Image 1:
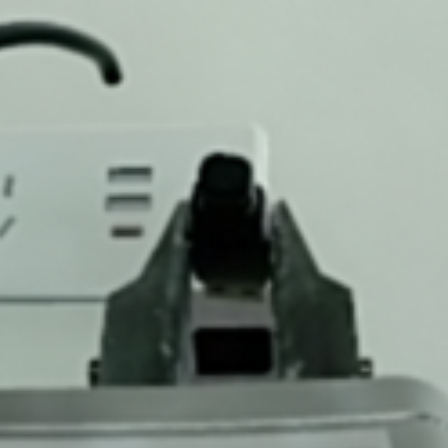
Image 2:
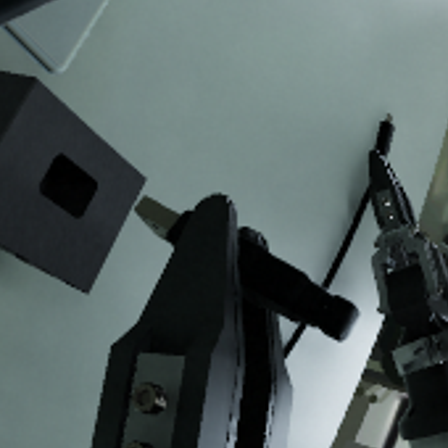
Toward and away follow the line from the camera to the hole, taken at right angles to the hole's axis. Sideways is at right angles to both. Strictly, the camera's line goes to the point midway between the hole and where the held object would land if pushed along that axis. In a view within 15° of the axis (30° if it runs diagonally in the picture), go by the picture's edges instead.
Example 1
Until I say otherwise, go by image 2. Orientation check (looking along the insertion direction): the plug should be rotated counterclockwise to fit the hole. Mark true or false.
True
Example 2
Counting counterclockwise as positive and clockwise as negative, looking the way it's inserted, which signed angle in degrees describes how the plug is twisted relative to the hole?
-7°
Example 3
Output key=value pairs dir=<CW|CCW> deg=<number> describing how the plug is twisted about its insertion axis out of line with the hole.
dir=CW deg=7
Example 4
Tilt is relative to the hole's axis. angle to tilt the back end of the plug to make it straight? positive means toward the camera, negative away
-2°
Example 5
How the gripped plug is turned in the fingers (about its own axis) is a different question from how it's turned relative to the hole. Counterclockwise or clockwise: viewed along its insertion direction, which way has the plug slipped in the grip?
It has slipped clockwise in the grip.
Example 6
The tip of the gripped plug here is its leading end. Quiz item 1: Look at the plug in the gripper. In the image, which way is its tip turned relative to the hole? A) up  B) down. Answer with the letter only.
A
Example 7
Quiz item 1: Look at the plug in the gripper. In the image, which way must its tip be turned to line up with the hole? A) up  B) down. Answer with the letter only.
B
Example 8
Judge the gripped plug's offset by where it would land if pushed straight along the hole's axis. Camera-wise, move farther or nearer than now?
Nearer
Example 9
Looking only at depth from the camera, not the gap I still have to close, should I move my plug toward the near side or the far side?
Toward the near side.
